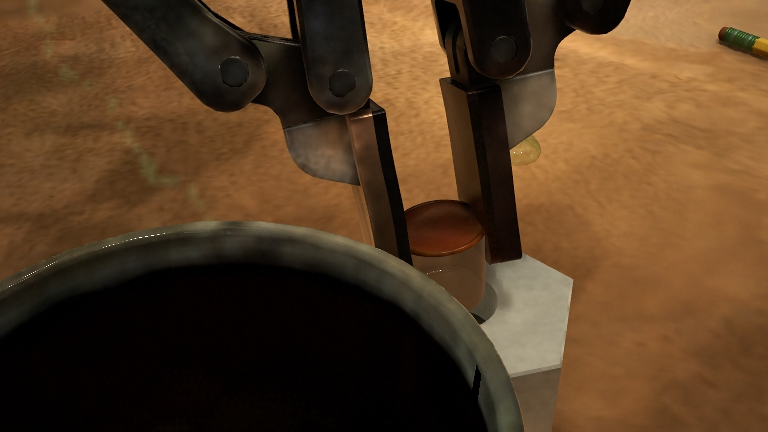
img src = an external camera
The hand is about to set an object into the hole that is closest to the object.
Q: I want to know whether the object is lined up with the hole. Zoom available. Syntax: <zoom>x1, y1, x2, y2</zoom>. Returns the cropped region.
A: <zoom>360, 180, 540, 360</zoom>
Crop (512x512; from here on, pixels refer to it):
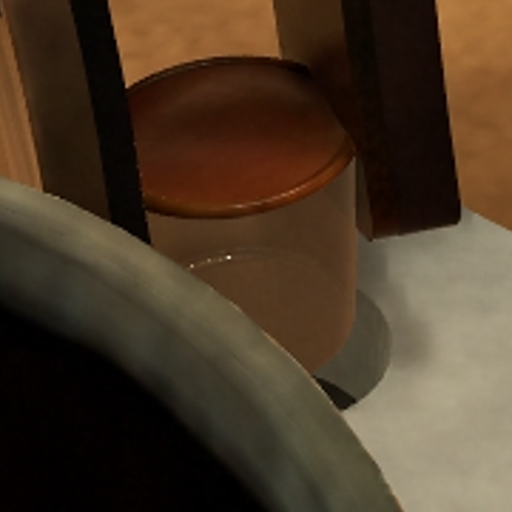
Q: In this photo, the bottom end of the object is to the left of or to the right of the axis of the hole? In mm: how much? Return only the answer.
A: left, 2.1 mm
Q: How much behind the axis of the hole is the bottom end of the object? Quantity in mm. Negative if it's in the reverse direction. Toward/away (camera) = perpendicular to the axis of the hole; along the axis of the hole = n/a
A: -0.9
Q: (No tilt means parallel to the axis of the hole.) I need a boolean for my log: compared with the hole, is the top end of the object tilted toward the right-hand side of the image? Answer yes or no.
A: no
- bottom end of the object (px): (241, 324)
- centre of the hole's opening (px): (267, 339)
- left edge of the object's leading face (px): (125, 327)
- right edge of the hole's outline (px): (395, 346)
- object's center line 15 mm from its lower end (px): (226, 168)
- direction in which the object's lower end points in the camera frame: [0.11, 0.83, 0.55]
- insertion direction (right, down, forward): [0.01, 0.82, 0.57]
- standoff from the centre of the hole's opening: 2.3 mm
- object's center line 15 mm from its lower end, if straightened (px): (247, 170)
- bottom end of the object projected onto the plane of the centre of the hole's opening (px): (240, 346)
